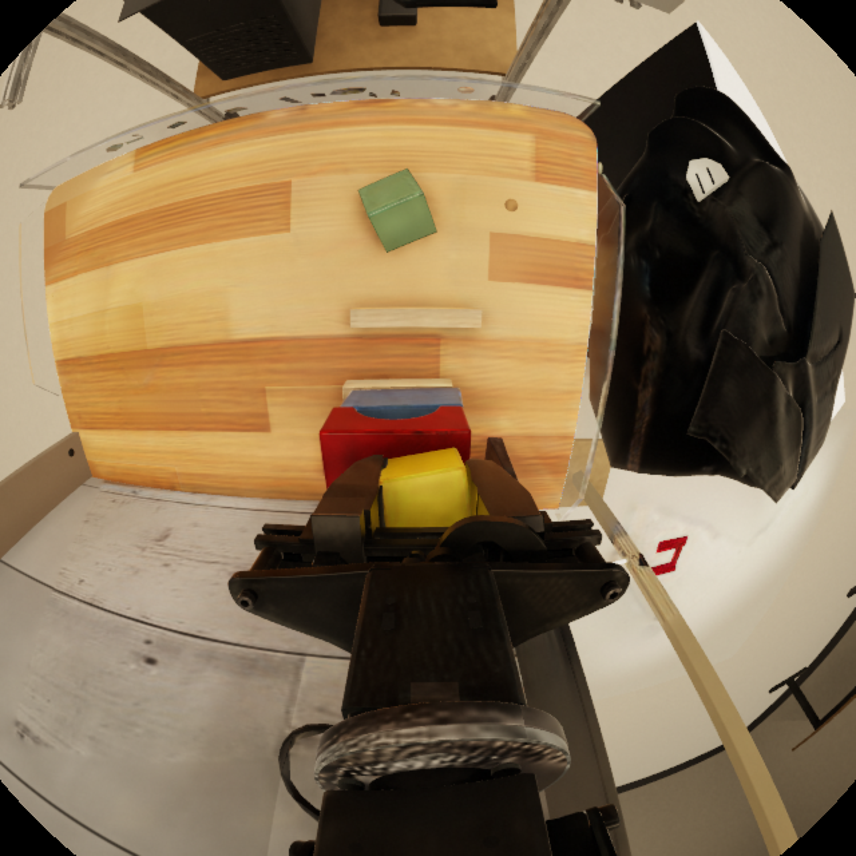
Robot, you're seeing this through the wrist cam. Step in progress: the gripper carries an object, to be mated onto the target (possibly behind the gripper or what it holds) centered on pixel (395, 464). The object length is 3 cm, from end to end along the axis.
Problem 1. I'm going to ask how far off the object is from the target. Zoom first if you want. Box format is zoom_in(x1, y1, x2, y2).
zoom_in(190, 290, 550, 650)
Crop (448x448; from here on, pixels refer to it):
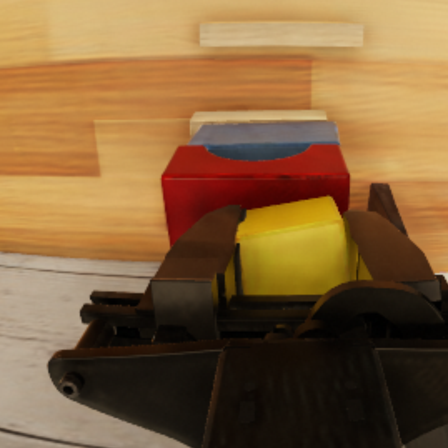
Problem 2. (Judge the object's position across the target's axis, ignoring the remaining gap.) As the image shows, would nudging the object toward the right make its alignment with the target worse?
Yes
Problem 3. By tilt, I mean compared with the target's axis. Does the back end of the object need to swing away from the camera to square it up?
Yes
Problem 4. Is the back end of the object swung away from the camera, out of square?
No
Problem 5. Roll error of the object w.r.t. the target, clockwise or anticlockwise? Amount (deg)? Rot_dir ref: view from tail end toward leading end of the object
9° anticlockwise
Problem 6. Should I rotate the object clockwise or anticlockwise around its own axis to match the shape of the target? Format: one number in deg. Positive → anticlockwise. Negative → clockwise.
-9
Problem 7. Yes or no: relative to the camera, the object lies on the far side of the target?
Yes
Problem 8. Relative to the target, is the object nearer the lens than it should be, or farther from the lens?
Farther
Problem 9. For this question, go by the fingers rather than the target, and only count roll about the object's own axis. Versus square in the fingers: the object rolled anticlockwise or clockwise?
anticlockwise
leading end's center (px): (294, 246)
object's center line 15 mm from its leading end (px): (295, 261)
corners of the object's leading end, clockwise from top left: (241, 210), (332, 194), (345, 281), (258, 295)
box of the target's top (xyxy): [159, 173, 351, 255]
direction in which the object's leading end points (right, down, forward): [-0.02, -0.13, 0.99]
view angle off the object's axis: 17°
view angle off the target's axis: 28°
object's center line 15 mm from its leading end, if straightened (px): (295, 273)
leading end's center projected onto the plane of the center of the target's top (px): (294, 235)
